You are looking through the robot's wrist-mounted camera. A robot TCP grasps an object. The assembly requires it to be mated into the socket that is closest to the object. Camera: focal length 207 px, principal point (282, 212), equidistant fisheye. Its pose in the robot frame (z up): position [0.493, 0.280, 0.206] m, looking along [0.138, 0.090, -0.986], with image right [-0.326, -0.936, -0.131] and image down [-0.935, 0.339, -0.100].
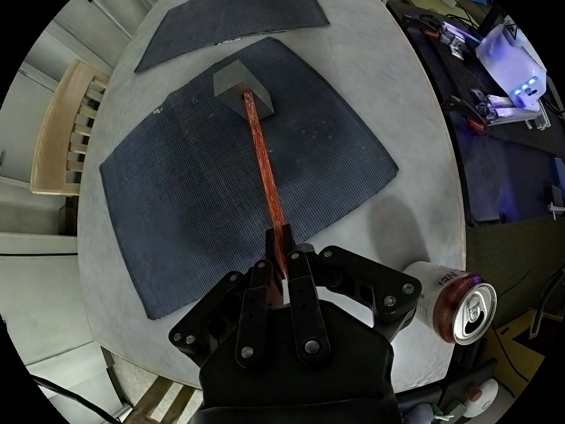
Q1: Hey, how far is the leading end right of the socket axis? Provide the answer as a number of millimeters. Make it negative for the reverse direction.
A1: +4.7
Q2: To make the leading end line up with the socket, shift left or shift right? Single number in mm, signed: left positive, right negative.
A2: +4.7
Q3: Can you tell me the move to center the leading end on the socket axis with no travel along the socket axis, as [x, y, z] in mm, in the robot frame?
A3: [0.6, 5.6, -5.2]
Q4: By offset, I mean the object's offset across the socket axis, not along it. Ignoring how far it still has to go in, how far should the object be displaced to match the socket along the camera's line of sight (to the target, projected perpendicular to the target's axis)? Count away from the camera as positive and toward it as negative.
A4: +6.1 mm
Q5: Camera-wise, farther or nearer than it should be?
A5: Nearer
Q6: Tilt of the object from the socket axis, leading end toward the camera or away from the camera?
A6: away
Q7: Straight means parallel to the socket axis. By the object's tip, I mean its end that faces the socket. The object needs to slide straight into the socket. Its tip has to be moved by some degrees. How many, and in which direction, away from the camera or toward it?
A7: 9 degrees, toward the camera.
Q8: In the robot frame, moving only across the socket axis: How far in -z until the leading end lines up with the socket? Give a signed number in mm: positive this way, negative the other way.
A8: +5.2
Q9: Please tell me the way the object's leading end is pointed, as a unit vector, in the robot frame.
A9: [0.99, -0.07, -0.15]
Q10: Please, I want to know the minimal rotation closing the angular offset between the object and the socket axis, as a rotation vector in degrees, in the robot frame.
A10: [-1, -9, -2]
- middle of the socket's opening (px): (243, 97)
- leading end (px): (247, 94)
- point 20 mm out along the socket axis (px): (246, 110)
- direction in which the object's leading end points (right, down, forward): [-0.24, -0.93, 0.28]
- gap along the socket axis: 2.6 mm
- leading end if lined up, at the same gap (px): (244, 98)
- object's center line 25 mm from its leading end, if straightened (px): (251, 111)
